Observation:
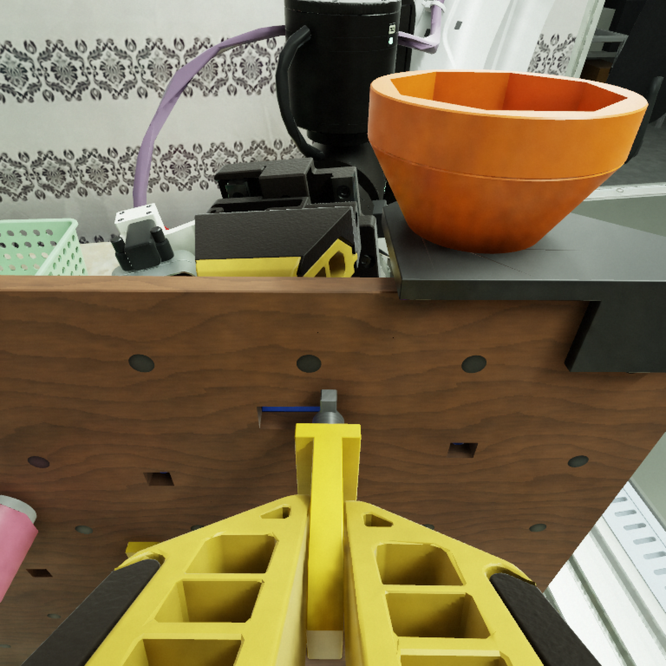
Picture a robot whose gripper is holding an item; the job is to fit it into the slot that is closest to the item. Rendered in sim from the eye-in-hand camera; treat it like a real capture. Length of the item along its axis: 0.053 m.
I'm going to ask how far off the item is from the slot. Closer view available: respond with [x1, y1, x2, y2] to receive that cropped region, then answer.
[160, 266, 560, 666]
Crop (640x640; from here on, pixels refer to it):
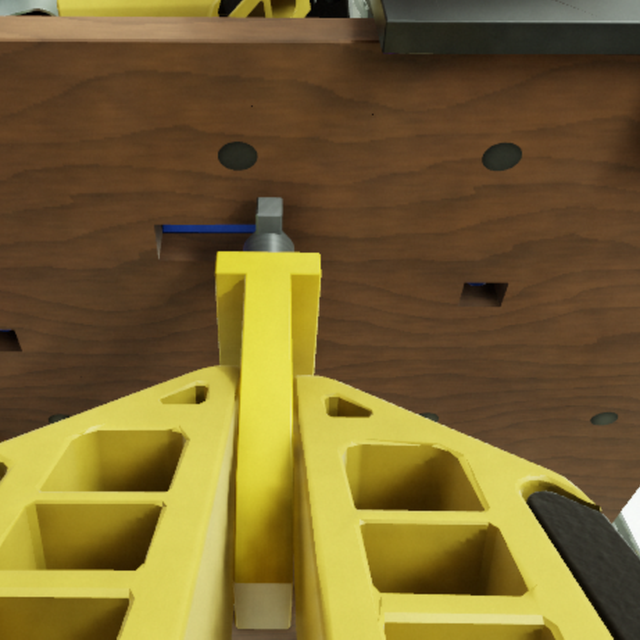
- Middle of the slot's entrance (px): [210, 242]
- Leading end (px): [269, 232]
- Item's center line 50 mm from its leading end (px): [263, 577]
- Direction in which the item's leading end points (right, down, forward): [0.00, -0.60, 0.80]
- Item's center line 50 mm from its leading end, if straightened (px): [271, 586]
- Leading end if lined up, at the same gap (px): [209, 252]
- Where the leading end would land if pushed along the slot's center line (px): [269, 222]

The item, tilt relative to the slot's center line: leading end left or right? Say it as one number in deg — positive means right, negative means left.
1.1

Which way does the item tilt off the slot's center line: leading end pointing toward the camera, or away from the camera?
Away

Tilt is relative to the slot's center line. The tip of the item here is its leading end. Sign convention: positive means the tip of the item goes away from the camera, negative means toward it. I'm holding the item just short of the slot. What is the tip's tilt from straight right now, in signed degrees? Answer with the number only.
2.9

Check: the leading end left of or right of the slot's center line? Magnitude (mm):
Right, 9.6 mm

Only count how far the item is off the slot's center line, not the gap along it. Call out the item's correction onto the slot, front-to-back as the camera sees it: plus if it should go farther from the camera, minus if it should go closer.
+5.4 mm

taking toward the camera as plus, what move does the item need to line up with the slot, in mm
-5.4 mm
